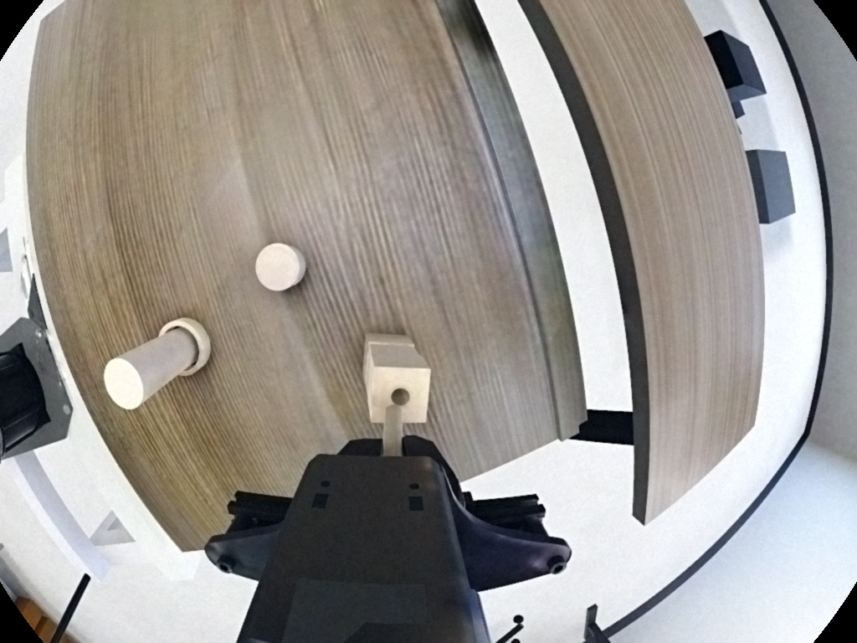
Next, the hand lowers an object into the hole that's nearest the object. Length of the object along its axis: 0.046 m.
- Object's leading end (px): (393, 411)
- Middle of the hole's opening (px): (400, 397)
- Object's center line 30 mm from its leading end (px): (392, 446)
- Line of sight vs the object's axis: 30 degrees
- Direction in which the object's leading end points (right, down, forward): [-0.08, -0.26, 0.96]
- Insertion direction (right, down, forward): [-0.22, -0.17, 0.96]
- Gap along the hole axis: 2.8 mm
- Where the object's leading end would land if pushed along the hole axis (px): (392, 409)
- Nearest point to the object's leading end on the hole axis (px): (401, 399)
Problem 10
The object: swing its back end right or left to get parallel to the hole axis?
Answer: Right
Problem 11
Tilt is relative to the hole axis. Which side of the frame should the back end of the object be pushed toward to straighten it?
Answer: Right
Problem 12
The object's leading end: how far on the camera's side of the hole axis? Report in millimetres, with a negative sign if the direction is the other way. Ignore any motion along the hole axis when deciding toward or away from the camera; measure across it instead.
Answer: -5.1
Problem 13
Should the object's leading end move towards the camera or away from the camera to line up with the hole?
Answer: Towards
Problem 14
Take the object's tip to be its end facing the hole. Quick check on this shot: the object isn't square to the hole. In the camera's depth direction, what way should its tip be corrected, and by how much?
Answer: Away from the camera, 2°
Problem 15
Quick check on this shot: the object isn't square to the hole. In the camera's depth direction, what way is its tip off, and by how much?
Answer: Toward the camera, 2°
